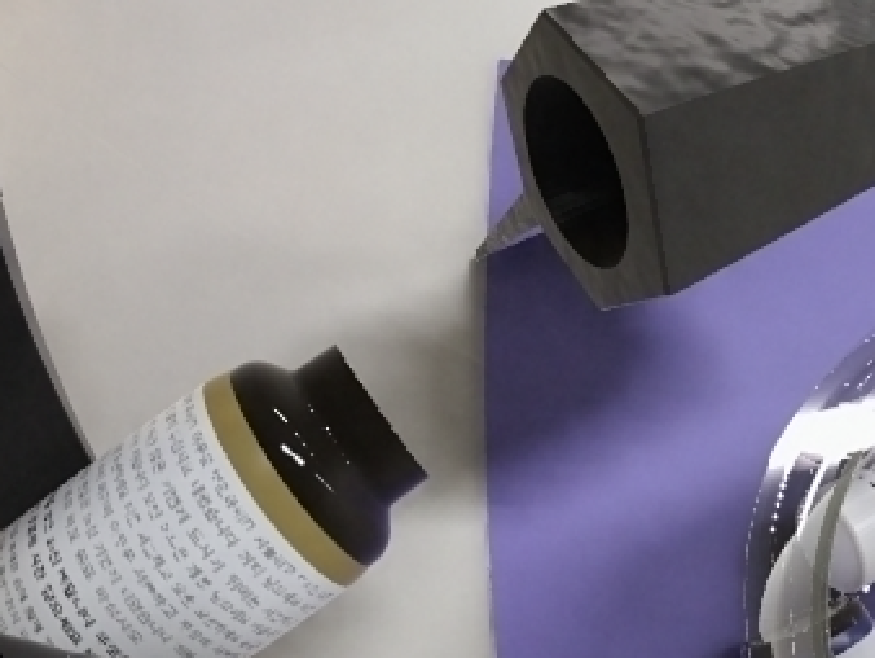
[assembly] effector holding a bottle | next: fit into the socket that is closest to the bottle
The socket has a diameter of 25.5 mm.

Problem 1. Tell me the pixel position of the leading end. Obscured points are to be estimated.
(380, 411)
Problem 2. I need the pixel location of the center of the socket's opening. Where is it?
(570, 174)
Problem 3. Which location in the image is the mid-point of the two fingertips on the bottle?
(145, 626)
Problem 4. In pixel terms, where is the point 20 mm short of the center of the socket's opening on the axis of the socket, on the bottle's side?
(421, 232)
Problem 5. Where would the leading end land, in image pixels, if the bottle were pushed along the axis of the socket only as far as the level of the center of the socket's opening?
(646, 283)
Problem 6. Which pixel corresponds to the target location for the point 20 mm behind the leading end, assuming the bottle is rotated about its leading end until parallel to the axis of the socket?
(209, 488)
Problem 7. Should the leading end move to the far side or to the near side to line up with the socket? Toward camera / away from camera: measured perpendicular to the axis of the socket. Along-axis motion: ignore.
far side
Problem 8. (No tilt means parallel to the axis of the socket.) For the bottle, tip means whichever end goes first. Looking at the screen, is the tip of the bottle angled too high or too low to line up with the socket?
Too high
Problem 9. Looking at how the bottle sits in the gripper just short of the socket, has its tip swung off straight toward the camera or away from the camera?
Its tip has swung 1.7° away from the camera.
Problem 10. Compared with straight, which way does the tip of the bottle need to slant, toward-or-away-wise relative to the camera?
Toward the camera
